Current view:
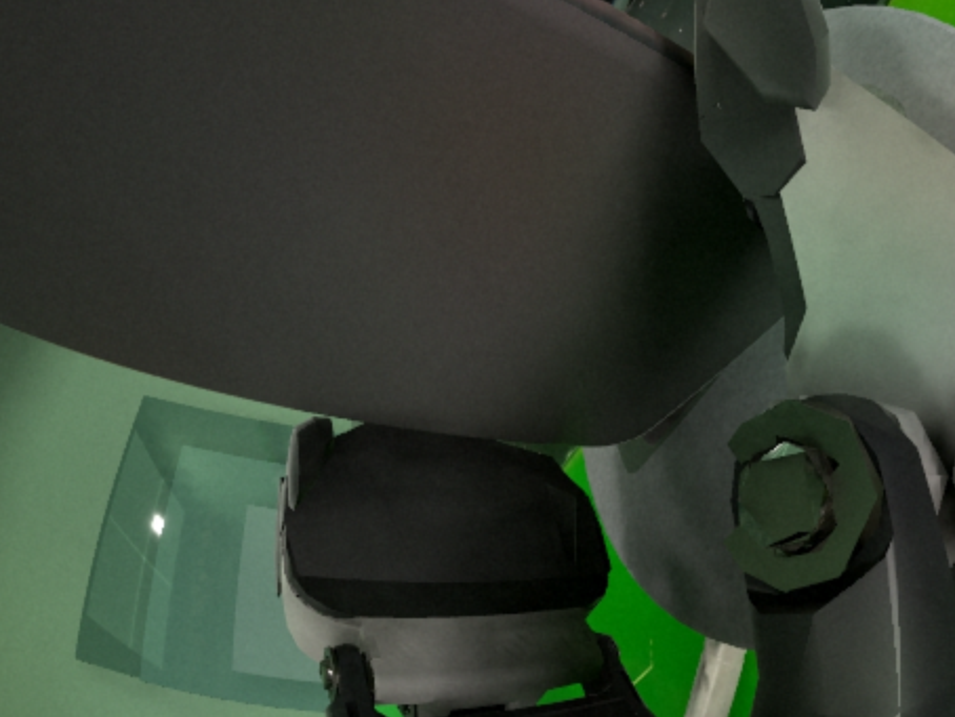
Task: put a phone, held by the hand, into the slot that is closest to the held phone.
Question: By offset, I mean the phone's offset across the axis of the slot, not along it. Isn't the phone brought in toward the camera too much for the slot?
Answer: Yes
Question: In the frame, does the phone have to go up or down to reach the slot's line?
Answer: It has to go up in the frame.
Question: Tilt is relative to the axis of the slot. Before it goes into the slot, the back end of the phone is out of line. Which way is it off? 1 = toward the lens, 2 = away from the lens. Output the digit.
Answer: 1
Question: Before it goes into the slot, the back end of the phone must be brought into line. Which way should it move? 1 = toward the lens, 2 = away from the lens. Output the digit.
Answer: 2
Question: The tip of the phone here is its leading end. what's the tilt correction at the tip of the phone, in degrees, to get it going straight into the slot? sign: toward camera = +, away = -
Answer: +6°
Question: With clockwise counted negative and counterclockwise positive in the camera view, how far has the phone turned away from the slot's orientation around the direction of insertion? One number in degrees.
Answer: -9°
